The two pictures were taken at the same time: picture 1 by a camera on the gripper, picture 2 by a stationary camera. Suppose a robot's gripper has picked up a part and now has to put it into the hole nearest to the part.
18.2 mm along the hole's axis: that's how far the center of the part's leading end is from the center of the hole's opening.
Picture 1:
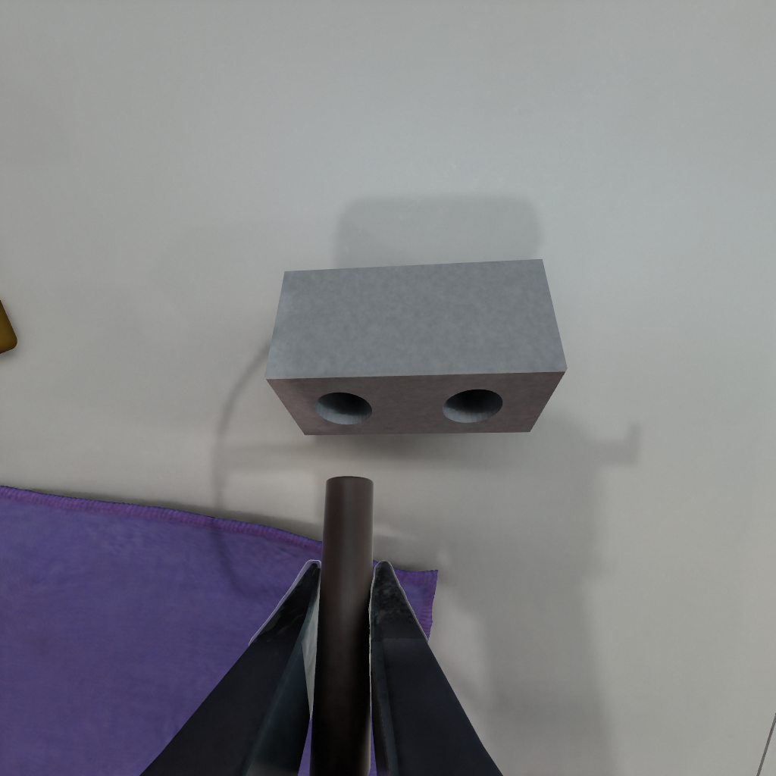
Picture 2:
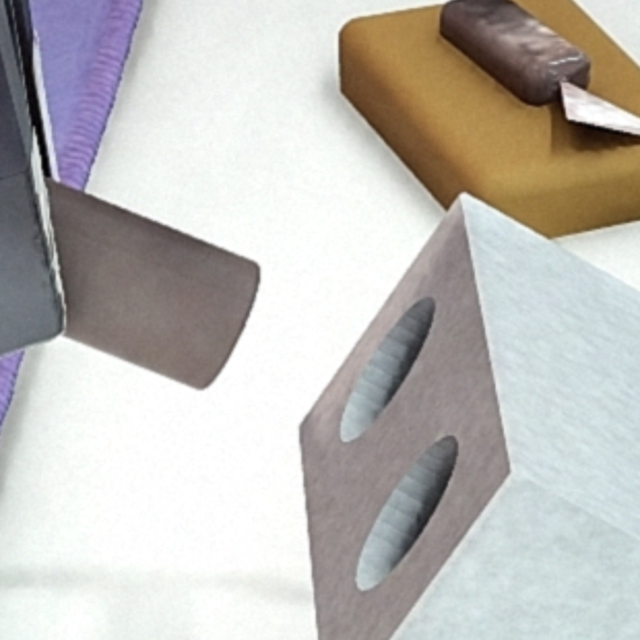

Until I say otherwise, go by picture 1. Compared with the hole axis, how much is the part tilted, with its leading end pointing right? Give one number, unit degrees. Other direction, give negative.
-2
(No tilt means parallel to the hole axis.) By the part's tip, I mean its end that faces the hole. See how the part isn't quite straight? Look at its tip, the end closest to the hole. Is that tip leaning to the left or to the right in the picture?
Left
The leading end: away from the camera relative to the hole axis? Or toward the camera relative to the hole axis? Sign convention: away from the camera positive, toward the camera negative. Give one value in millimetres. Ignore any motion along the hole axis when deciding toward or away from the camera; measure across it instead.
3.2
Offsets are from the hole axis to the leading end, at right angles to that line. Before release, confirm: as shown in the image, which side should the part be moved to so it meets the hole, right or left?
Left
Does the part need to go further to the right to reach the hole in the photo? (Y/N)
N
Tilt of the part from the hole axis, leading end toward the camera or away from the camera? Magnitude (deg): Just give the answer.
Toward, 7 degrees
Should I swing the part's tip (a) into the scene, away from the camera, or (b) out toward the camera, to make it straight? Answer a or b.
a
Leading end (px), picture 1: (350, 480)
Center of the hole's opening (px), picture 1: (343, 409)
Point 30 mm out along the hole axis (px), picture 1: (334, 526)
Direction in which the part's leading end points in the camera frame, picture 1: [0.00, -0.93, 0.37]
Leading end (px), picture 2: (232, 328)
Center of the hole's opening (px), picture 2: (387, 369)
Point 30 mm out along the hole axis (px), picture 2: (157, 243)
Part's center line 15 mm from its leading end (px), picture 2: (108, 279)
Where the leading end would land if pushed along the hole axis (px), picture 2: (370, 403)
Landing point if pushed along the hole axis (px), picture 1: (354, 415)
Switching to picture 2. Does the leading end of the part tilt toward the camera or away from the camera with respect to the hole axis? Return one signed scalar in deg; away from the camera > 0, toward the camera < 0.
-2
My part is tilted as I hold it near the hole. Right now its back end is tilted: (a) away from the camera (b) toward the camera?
a
